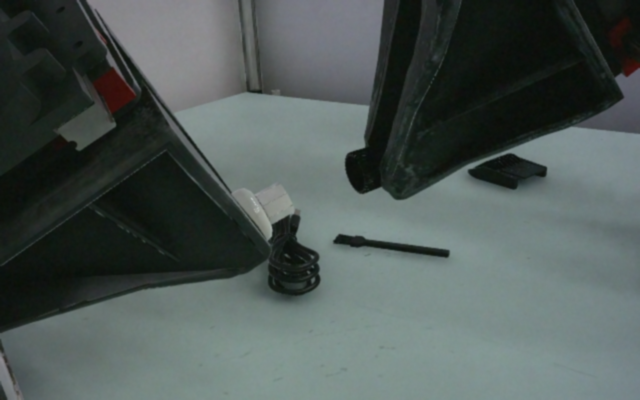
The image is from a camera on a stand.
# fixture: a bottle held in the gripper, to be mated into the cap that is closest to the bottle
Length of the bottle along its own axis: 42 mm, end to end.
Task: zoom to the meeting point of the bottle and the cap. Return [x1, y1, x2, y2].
[200, 60, 410, 270]
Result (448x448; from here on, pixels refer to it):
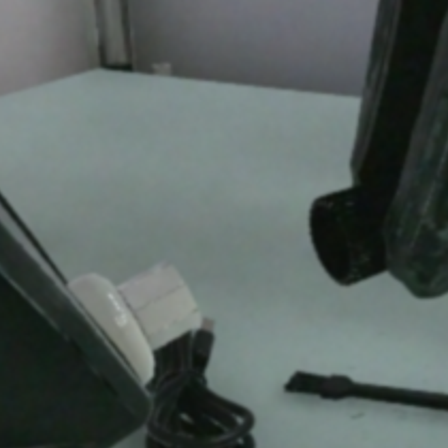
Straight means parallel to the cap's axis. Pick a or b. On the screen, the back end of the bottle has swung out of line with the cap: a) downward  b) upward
a
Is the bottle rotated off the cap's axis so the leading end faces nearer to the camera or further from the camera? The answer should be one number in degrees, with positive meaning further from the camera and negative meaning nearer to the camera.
-8
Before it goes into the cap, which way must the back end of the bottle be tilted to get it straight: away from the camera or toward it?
The back end must be tilted 8° toward the camera.
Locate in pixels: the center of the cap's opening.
x=330, y=242
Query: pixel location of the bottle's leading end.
x=183, y=291
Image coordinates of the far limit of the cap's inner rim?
x=315, y=248
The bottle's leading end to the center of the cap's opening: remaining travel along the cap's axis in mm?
27.7 mm
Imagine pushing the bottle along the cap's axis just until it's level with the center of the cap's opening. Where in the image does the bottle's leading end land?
x=330, y=240
